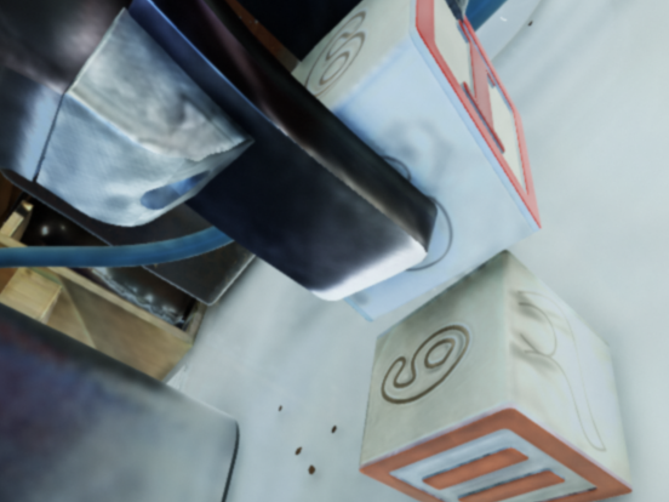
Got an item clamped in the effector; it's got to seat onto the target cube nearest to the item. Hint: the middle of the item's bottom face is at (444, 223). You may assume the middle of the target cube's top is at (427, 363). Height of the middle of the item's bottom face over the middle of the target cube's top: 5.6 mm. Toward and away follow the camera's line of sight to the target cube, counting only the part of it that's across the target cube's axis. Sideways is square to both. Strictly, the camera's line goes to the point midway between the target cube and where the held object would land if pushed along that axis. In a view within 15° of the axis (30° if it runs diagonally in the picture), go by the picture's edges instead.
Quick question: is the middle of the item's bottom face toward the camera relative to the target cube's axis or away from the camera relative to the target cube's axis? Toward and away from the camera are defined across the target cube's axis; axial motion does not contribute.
Away
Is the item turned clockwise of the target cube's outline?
No.
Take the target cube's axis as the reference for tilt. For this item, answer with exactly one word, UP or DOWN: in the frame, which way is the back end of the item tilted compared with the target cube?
UP
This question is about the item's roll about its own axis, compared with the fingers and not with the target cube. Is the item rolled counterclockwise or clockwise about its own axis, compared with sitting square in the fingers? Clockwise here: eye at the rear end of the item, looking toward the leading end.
Counterclockwise
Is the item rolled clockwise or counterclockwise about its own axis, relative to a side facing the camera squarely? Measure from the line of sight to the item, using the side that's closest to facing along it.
Clockwise
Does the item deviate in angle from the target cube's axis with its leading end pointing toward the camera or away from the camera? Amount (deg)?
6° away
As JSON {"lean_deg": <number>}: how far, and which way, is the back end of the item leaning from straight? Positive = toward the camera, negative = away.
{"lean_deg": 6}
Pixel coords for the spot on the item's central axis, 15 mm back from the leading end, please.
(389, 155)
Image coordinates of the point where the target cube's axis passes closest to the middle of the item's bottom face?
(403, 346)
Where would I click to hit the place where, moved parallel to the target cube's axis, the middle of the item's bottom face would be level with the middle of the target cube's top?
(465, 243)
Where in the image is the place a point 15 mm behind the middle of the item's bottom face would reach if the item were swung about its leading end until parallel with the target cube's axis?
(379, 163)
